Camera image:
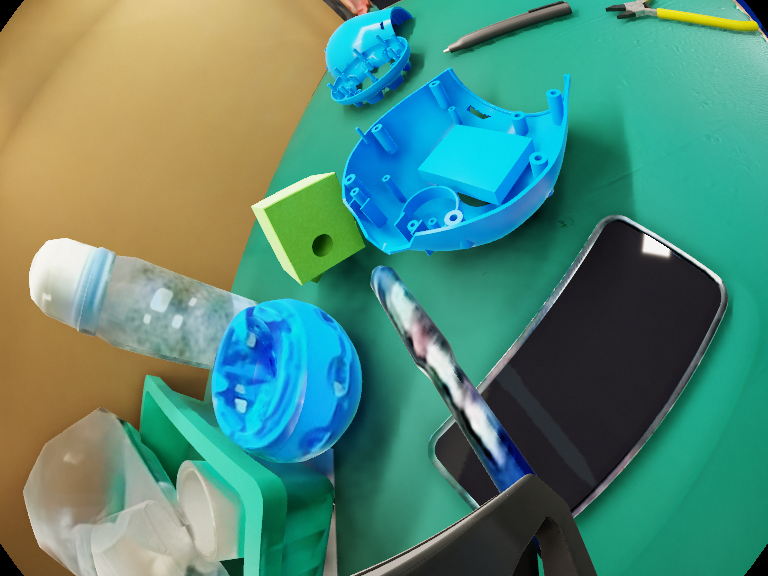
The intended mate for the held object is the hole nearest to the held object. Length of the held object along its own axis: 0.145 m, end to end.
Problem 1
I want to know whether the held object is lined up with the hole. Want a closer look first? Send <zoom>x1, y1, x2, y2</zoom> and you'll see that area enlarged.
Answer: <zoom>250, 220, 440, 410</zoom>
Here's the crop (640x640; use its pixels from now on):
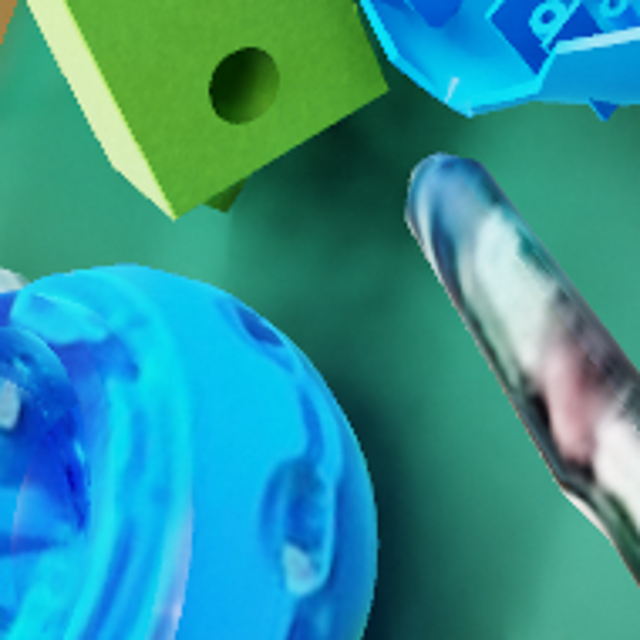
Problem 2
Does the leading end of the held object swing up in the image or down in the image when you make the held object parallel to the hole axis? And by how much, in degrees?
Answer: 21 deg down
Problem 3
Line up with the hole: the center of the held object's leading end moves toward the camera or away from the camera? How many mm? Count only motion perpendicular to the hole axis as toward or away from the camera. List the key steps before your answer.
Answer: Leading end at (430, 171), hole at (244, 85)
Gap along the axis ≈ 74.4 mm
Pushed straight in, it lands at (232, 85)
Its miss has a component of 11.4 px toward the camera
Scale that way ≈ 4.83 px/mm
Offset = 11.4 / 4.83 = 2.4 mm
=> 2.4 mm away
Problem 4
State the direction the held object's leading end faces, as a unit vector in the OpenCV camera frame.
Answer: [-0.38, -0.58, 0.72]
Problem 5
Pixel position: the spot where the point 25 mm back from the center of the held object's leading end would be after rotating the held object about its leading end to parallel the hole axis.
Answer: (545, 221)
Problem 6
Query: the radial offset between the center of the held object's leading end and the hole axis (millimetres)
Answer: 2.5
